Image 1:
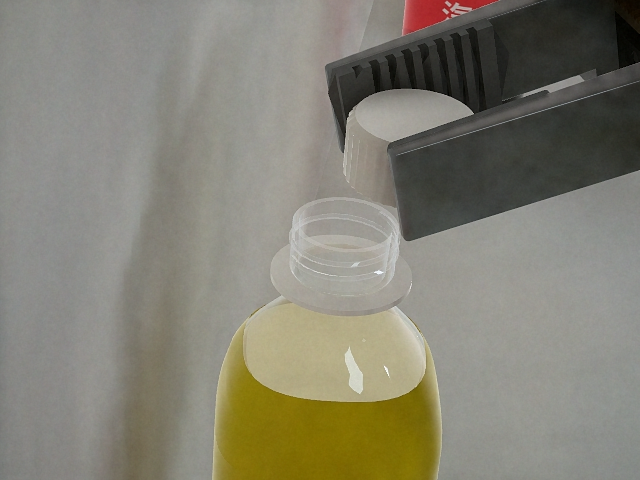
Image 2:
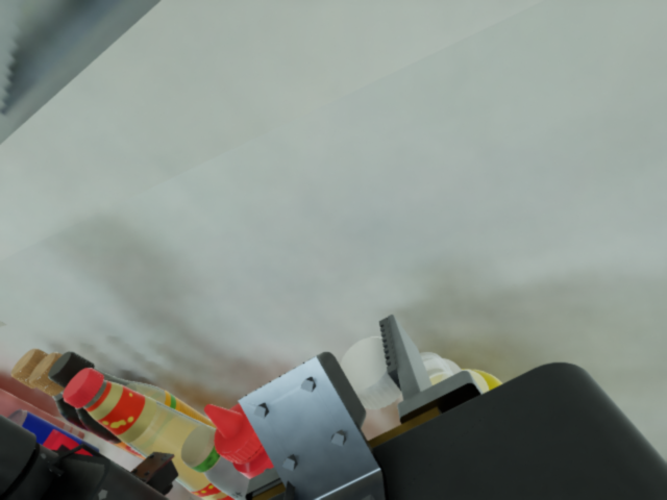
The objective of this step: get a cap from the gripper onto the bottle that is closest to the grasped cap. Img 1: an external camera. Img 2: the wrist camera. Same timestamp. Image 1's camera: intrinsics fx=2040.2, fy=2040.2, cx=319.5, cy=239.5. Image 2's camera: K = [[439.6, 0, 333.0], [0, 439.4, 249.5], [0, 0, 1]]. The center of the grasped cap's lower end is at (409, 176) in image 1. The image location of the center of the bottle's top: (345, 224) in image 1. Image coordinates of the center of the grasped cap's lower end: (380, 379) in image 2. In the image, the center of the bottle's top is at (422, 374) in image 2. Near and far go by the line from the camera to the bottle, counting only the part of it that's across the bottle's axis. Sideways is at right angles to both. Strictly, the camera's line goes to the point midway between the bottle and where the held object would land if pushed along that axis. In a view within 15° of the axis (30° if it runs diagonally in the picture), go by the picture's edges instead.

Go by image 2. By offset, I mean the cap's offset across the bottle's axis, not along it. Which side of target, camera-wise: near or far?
Near.
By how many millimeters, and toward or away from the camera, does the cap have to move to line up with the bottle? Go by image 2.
3 mm away from the camera.
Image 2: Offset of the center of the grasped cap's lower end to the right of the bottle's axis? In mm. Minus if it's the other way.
-17
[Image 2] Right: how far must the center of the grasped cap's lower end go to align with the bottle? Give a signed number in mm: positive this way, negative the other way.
+17
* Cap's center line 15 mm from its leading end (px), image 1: (415, 118)
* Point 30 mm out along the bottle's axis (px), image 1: (356, 111)
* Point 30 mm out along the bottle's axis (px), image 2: (394, 341)
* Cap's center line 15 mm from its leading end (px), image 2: (364, 362)
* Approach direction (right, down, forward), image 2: [0.53, 0.66, 0.53]
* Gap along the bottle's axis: 20 mm
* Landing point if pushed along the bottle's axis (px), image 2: (400, 400)
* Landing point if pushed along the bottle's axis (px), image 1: (401, 252)
